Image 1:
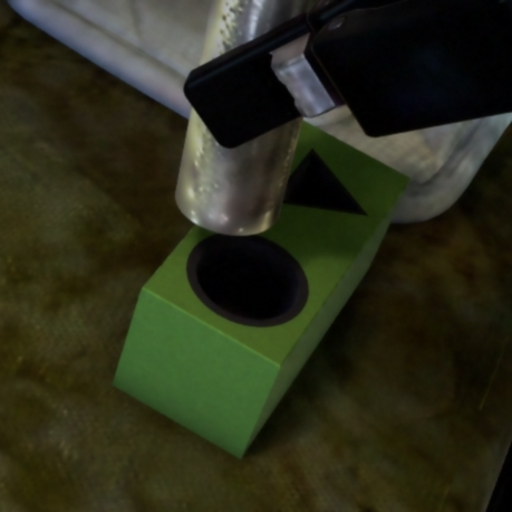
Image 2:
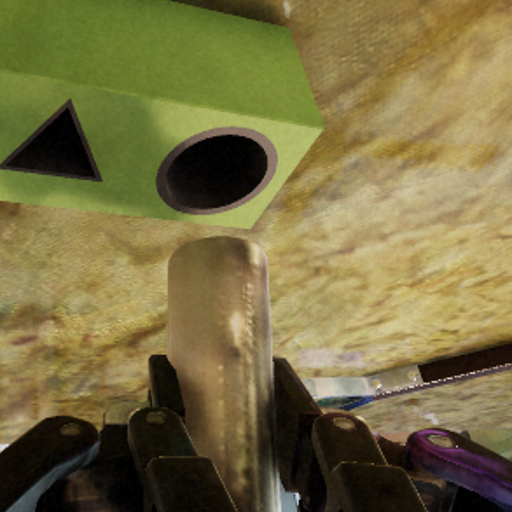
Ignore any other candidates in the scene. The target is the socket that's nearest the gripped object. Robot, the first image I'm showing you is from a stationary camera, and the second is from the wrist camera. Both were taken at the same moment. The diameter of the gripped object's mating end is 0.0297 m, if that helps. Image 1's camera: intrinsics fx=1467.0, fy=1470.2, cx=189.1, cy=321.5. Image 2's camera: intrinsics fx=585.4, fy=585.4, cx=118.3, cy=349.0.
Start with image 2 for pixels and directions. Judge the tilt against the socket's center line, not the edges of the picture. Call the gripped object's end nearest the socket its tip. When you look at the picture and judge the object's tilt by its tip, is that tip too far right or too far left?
The tip is too far right.
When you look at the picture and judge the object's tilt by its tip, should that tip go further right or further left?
The tip should go further left.
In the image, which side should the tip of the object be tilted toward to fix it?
Left
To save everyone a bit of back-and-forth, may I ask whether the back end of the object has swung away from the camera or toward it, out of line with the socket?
Away
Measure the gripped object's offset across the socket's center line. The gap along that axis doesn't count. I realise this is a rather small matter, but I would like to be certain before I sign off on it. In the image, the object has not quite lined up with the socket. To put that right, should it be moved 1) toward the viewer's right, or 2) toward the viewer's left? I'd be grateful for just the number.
1
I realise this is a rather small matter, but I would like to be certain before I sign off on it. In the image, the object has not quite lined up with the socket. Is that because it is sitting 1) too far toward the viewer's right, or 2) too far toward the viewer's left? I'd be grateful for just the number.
2
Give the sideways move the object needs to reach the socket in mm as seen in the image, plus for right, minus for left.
+5.5 mm
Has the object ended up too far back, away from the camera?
Yes
